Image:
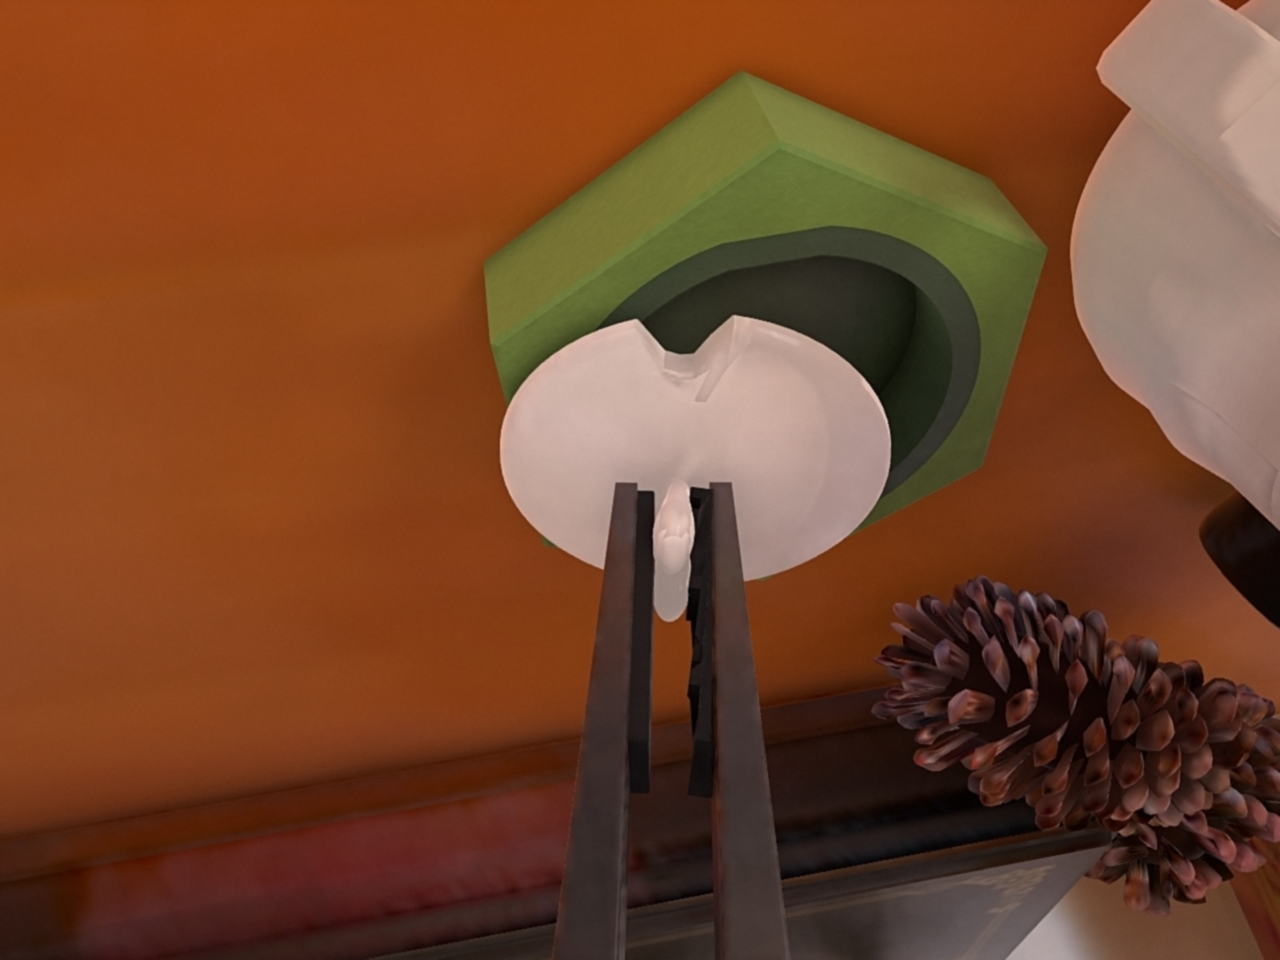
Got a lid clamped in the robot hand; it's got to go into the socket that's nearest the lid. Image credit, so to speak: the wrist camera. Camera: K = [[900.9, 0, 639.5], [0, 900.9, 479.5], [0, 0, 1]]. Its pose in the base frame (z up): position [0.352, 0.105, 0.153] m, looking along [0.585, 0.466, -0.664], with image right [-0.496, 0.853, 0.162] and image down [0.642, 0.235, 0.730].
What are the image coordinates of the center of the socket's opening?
x=769, y=415
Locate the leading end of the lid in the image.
x=692, y=462
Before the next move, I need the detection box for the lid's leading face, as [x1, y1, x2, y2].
[501, 311, 890, 573]
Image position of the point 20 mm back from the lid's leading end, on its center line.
x=692, y=543
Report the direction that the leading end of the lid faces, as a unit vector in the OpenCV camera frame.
[0.04, -0.75, 0.66]
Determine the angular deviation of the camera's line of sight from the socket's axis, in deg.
47 degrees
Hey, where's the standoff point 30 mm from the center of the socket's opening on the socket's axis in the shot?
x=812, y=527
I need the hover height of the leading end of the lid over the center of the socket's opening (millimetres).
9.2 mm
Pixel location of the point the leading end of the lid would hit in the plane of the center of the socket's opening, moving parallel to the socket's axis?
x=683, y=429
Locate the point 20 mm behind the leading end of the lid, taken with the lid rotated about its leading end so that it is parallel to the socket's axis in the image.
x=715, y=540
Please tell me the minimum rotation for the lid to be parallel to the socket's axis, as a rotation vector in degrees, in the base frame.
[-10, -7, 0]
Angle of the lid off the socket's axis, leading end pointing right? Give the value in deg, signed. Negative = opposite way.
11
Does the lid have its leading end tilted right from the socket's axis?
Yes
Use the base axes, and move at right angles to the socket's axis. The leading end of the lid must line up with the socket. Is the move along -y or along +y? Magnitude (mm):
+y, 14.8 mm
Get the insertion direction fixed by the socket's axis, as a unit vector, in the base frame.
[0.00, 0.00, -1.00]
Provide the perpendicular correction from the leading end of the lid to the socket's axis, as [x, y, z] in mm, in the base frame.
[-10.1, 14.8, 0.0]
